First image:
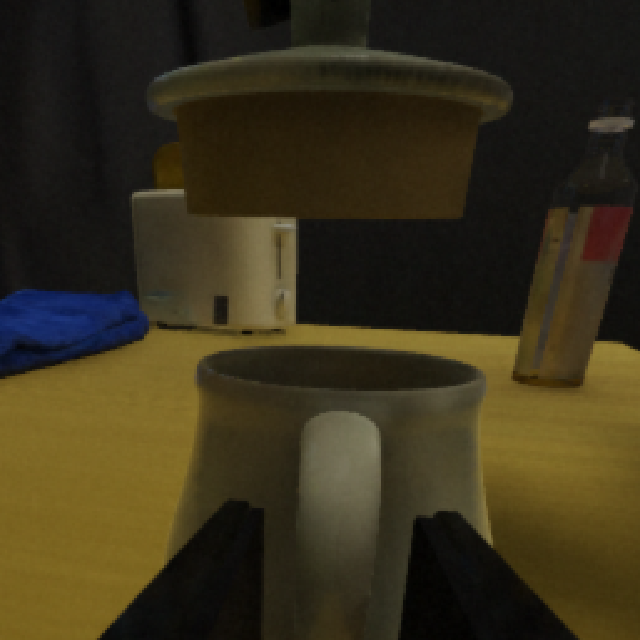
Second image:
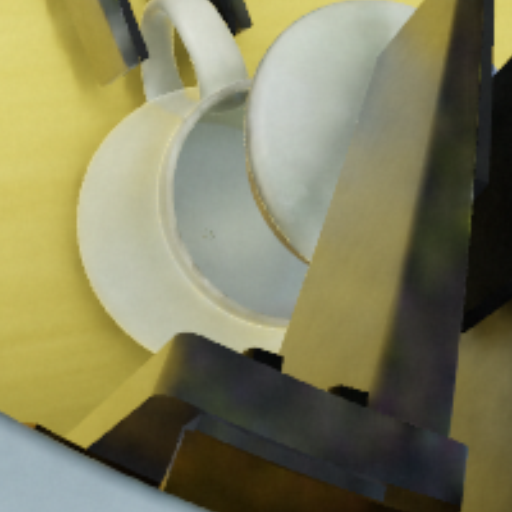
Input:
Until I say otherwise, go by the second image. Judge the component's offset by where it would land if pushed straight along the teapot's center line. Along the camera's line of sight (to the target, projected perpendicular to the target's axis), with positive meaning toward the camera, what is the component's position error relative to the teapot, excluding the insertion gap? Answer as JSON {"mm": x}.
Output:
{"mm": -5.1}

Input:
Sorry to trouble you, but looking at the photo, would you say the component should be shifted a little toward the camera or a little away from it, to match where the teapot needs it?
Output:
toward

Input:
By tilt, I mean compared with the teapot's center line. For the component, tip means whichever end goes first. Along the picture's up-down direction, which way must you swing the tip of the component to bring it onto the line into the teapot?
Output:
Upward

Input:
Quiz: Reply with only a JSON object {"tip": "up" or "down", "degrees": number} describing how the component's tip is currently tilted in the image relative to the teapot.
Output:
{"tip": "down", "degrees": 4}

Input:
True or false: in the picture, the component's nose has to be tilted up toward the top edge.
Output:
True
